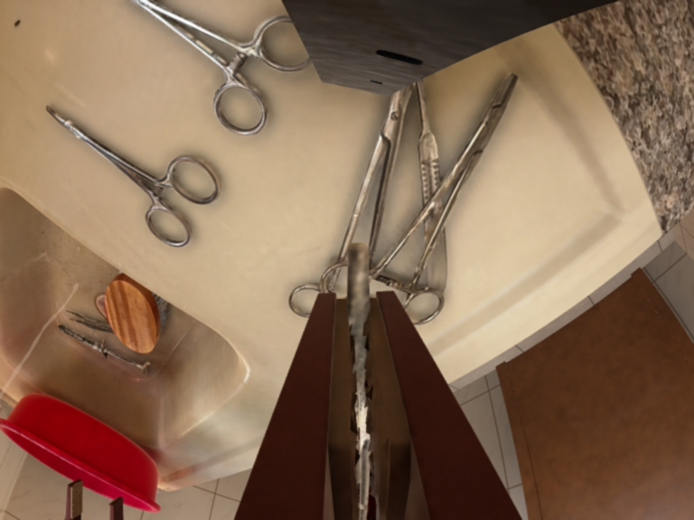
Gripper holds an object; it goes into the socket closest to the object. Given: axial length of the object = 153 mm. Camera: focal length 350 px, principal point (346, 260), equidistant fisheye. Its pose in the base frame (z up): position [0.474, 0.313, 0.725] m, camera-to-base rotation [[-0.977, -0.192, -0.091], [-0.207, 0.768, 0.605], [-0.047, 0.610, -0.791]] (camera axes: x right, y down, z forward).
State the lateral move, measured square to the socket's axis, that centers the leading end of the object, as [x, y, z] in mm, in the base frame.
[0.1, 0.6, -2.1]
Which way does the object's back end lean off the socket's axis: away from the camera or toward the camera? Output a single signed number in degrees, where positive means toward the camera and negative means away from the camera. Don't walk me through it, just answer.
-6.7
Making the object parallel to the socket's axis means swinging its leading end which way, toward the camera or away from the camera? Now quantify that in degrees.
away, 6.7°
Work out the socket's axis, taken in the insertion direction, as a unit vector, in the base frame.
[0.00, -0.96, -0.27]
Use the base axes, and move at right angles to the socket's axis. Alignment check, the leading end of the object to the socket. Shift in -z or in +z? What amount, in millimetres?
-z, 2.1 mm
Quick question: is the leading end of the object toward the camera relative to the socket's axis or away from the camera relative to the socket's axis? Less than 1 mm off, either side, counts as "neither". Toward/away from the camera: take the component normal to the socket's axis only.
toward
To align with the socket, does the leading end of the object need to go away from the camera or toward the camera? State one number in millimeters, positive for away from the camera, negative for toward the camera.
+2.2
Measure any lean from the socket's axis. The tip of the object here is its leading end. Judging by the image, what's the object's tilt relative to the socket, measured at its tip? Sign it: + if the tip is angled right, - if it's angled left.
-13.1°
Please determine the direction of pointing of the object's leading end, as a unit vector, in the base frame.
[0.24, -0.96, -0.18]
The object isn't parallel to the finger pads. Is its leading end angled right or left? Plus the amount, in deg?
right, 0.3°
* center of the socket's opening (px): (399, 57)
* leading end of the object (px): (357, 243)
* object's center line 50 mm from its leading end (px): (359, 435)
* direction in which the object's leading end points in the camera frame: [-0.03, -0.89, -0.46]
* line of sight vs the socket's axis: 77.5°
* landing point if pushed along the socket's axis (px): (402, 54)
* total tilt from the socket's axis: 14.7°
